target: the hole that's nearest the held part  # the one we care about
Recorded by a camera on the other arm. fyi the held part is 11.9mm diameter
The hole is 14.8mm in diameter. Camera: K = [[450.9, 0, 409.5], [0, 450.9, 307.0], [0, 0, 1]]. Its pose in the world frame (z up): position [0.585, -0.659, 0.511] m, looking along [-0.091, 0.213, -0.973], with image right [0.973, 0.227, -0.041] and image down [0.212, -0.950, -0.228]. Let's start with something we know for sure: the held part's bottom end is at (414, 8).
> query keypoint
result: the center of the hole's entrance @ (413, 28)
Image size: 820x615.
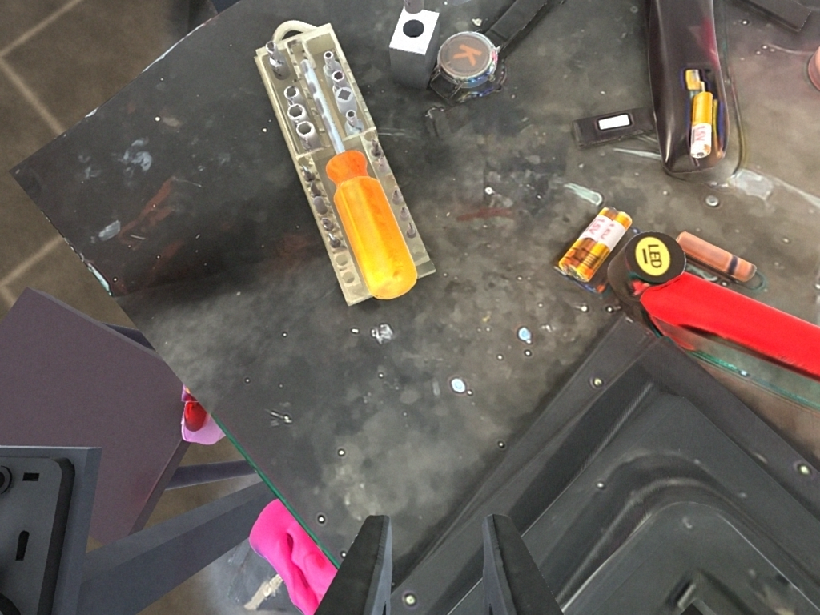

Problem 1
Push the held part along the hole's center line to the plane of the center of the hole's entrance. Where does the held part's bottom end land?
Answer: (415, 32)
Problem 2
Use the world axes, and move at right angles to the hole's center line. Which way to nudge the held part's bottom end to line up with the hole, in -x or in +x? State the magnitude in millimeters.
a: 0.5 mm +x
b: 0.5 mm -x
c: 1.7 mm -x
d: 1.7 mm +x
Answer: c
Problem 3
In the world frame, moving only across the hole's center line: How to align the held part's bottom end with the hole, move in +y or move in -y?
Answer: +y
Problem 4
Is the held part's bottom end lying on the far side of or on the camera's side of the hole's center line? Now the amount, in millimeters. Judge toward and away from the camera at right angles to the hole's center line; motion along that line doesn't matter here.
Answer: Camera's side, 2.8 mm
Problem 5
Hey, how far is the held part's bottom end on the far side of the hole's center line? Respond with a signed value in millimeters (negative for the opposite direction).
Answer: -2.8
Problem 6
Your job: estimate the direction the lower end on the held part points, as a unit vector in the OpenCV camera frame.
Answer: [0.10, 0.38, 0.92]
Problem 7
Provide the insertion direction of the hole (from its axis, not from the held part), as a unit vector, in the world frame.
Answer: [0.00, 0.00, -1.00]
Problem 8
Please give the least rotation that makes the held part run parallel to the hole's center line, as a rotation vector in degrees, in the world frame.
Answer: [8, 5, 0]
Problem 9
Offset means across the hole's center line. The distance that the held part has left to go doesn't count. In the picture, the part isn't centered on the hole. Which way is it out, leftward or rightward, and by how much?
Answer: Rightward, 1.0 mm
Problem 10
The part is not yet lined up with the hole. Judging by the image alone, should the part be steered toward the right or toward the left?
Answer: Toward the left
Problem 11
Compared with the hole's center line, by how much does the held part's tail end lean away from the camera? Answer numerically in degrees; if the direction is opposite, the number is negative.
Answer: 9
